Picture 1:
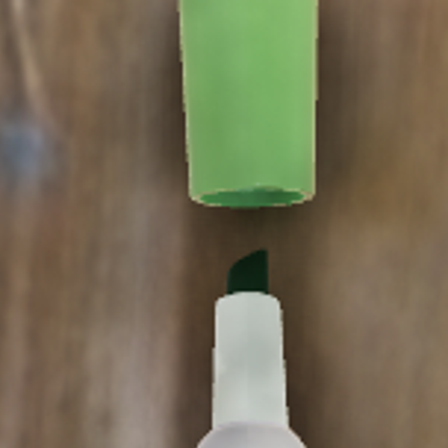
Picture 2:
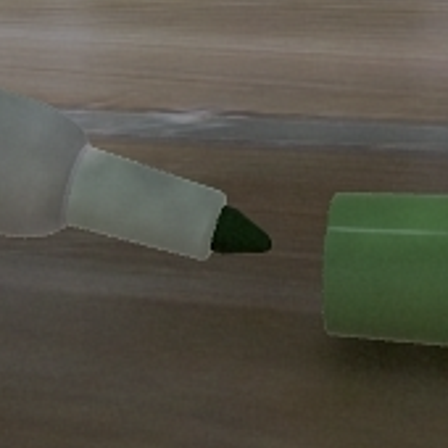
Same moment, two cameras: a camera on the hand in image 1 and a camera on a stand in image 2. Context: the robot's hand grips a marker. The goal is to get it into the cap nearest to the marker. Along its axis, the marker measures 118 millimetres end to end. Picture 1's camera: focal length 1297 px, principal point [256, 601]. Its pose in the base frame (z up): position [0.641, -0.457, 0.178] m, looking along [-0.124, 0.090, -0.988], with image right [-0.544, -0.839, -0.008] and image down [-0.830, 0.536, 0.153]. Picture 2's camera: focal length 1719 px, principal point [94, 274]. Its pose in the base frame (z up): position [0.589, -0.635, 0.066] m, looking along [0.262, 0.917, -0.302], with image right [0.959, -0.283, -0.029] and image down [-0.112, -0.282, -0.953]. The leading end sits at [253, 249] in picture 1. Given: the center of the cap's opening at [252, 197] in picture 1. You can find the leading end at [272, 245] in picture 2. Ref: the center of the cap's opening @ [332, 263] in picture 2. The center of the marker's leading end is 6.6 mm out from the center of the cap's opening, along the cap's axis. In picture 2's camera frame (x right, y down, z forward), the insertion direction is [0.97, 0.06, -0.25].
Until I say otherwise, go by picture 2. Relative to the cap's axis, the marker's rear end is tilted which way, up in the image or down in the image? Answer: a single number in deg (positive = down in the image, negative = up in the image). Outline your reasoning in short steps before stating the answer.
Leading end at [272, 245]
20 mm back along its center line: [102, 194]
If it were straight, that would be at [97, 236]
The difference has a component of 42.2 px up in the image
At about 8.86 px/mm, that's 42.2 / 8.86 = 4.8 mm
Its rear end leans asin(4.8 / 20) = 14° that way, so its leading end points down in the image
So: -14

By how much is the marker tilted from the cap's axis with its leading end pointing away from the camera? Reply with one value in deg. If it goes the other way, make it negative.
+4
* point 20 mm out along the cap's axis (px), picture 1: [256, 359]
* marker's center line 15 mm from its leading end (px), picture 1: [256, 367]
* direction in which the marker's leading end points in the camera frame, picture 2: [0.94, 0.29, -0.17]
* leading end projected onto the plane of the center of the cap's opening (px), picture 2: [332, 248]
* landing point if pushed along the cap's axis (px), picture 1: [252, 195]
